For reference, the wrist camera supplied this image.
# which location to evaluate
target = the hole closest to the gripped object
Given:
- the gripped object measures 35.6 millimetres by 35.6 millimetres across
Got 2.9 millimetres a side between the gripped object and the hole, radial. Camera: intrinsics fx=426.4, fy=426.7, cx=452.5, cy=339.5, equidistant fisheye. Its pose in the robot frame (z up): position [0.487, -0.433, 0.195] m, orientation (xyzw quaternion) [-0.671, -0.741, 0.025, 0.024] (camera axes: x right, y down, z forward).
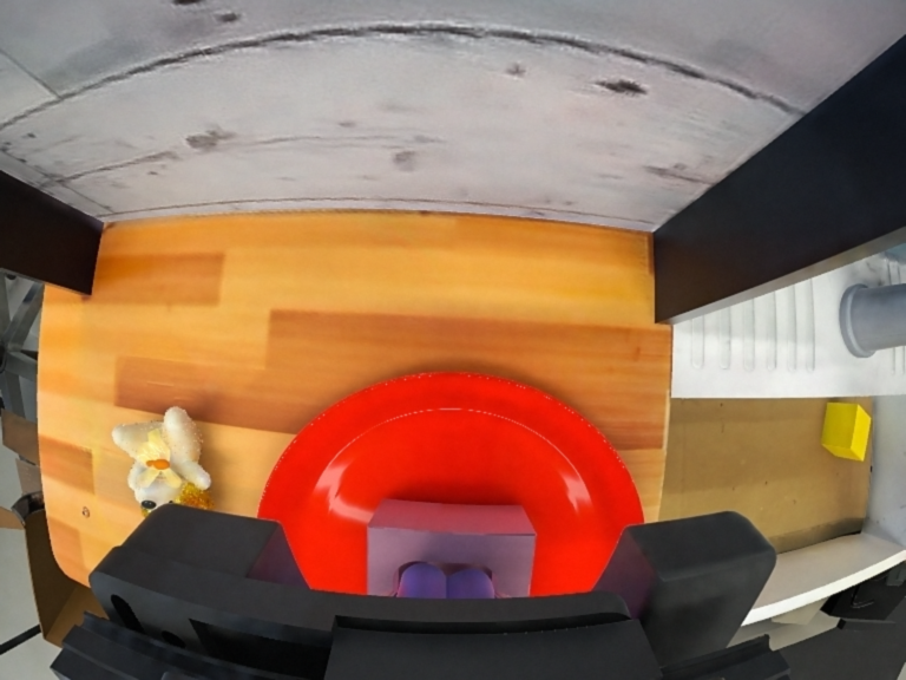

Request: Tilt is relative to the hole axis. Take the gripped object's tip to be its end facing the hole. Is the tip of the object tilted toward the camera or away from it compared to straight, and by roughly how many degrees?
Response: Away from the camera, 6°

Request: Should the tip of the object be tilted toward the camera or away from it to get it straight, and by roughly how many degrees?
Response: Toward the camera, 6°

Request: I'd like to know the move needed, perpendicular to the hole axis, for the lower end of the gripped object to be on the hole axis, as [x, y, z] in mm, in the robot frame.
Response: [2.1, 0.2, 0.0]

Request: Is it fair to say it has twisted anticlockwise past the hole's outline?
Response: No

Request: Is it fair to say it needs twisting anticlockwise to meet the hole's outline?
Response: Yes

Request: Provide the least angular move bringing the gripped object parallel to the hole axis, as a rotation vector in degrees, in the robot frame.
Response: [1, 6, 0]

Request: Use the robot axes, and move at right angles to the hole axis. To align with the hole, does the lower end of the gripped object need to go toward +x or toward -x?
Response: +x

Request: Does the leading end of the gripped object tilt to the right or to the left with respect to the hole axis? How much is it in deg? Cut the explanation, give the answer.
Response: left, 1°

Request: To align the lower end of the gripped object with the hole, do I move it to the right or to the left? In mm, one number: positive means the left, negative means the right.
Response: 0

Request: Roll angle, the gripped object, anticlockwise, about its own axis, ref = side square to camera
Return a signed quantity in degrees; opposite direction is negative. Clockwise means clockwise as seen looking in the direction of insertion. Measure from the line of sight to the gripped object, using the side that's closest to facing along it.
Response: -8

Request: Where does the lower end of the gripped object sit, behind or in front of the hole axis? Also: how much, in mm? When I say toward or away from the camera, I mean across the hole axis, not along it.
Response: in front, 2 mm

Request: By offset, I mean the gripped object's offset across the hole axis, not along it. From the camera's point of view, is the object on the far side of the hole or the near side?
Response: The near side

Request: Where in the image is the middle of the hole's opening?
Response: (443, 606)

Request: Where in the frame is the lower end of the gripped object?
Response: (443, 605)

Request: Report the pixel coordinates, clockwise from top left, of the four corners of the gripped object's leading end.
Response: (404, 559), (495, 570), (481, 645), (394, 635)

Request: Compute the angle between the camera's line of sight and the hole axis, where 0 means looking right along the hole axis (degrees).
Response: 32°

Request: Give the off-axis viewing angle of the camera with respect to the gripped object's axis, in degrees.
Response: 26°

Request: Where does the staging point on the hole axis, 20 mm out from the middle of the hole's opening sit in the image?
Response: (442, 633)

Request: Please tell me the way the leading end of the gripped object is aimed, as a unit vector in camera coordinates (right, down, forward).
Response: [-0.02, 0.17, 0.99]

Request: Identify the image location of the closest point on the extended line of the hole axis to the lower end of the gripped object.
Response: (443, 609)

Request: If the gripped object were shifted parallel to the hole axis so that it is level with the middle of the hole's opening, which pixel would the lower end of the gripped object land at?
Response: (443, 602)

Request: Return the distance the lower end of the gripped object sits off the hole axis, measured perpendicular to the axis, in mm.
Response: 2 mm
